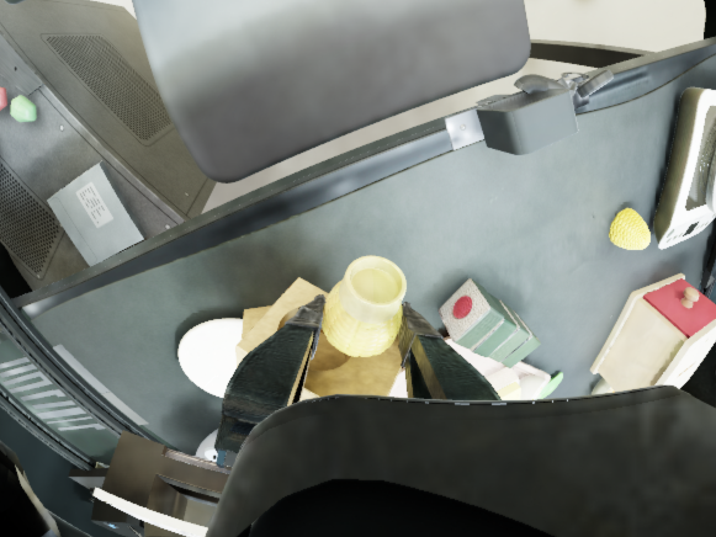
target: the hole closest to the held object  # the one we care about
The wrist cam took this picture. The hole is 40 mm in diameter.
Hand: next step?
Swing the held object's rear end 9 deg to the far side, pivoting on its leading end. Move the held object 17.7 mm left and 8.5 mm to the near side. Then slide it straight in.
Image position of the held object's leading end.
[358, 323]
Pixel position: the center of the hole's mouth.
[316, 336]
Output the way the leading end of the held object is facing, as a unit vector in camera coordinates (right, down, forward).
[-0.23, 0.72, 0.66]
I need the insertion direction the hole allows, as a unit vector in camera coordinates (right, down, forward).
[-0.28, 0.80, 0.54]
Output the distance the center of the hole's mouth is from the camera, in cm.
18.1 cm
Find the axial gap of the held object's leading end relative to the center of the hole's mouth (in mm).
11.0
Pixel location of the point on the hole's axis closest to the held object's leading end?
[319, 324]
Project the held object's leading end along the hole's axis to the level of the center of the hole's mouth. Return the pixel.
[353, 335]
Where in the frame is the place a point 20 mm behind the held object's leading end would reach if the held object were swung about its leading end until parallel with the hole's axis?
[369, 298]
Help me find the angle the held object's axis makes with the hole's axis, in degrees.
9
